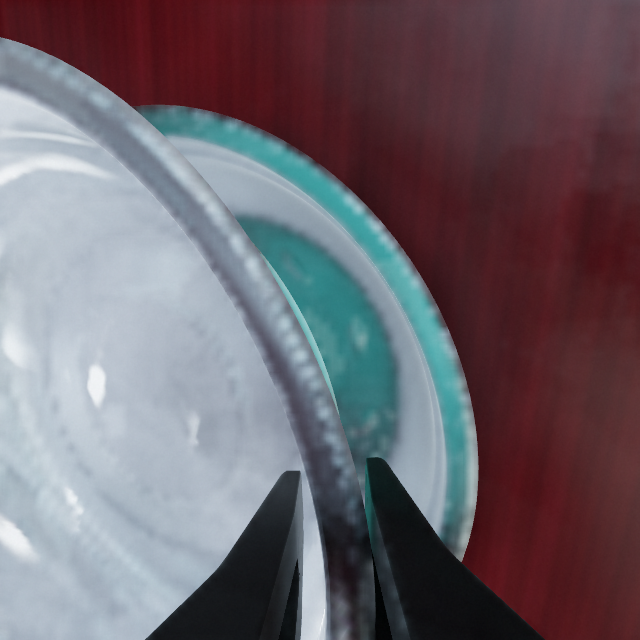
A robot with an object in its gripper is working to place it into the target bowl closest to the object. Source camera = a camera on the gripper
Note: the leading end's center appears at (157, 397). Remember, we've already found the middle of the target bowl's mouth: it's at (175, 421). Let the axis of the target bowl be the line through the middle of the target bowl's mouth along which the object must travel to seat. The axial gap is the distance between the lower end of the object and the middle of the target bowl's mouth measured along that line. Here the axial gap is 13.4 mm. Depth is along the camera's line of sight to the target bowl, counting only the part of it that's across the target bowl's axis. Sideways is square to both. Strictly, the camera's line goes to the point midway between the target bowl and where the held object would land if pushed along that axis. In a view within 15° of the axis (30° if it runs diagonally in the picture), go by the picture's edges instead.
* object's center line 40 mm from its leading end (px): (33, 460)
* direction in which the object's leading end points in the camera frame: [0.49, -0.25, 0.83]
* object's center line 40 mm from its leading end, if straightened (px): (40, 465)

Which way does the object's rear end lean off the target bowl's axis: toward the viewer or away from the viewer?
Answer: away

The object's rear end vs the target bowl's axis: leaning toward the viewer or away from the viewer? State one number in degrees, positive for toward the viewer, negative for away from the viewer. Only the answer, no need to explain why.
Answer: -2

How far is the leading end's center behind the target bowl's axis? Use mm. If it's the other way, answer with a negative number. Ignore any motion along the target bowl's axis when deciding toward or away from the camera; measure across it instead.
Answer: -13.4

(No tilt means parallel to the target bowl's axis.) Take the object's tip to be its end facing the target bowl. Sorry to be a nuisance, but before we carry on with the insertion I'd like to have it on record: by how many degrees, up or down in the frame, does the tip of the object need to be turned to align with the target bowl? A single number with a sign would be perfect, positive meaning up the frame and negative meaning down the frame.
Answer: +3°

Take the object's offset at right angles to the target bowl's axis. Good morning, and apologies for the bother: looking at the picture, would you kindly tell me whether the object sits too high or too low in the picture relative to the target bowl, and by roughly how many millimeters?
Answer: Too high, by 8.7 mm
